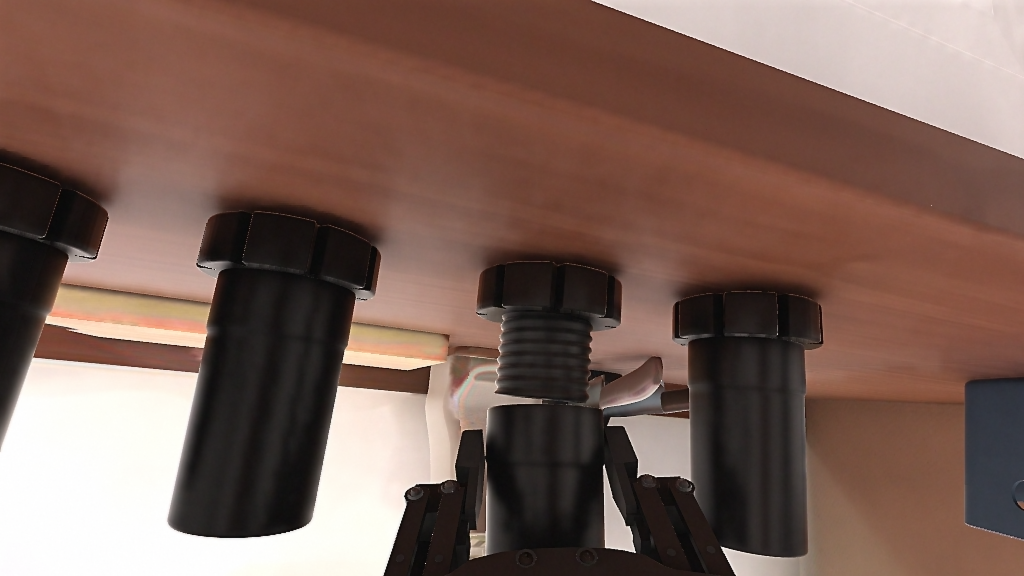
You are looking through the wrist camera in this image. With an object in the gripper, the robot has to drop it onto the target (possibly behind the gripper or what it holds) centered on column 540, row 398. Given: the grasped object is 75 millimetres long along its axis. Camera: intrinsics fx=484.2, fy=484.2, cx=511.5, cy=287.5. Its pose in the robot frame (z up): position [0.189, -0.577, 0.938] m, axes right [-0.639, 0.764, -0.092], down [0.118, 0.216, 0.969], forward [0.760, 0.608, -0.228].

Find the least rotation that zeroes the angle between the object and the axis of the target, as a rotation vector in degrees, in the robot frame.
[-1, 7, 0]
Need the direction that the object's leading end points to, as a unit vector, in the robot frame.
[0.13, 0.01, -0.99]
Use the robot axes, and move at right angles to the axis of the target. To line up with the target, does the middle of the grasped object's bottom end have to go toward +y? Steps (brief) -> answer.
Move to the right ≈ -2.0 mm, along [-0.69, 0.73, 0.00]
Move away from the viewer ≈ -1.8 mm, along [0.73, 0.69, 0.00]
y: -2.0 × 0.73 + -1.8 × 0.69 = -2.7 mm
Answer: No
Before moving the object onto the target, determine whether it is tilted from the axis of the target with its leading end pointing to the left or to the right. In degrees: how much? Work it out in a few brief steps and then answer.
Leading end at (544, 409)
30 mm back along its center line: (544, 496)
If it were straight, that would be at (538, 494)
The difference has a component of 6.5 px to the right
At about 2.8 px/mm, that's 6.5 / 2.8 = 2.3 mm
Its tail end leans asin(2.3 / 30) = 4° that way, so its leading end points to the left
Answer: Left, 4°
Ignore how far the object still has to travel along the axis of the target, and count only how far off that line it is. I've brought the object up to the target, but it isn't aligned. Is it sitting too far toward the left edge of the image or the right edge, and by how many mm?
The right edge, 2.0 mm
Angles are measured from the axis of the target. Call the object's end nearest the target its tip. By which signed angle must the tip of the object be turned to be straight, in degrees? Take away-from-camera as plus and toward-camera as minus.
-6°
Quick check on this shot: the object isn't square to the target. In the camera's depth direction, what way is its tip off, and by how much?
Away from the camera, 6°
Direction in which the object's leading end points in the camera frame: [0.02, -0.94, 0.33]
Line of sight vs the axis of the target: 89°
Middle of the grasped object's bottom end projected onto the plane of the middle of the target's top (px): (545, 399)
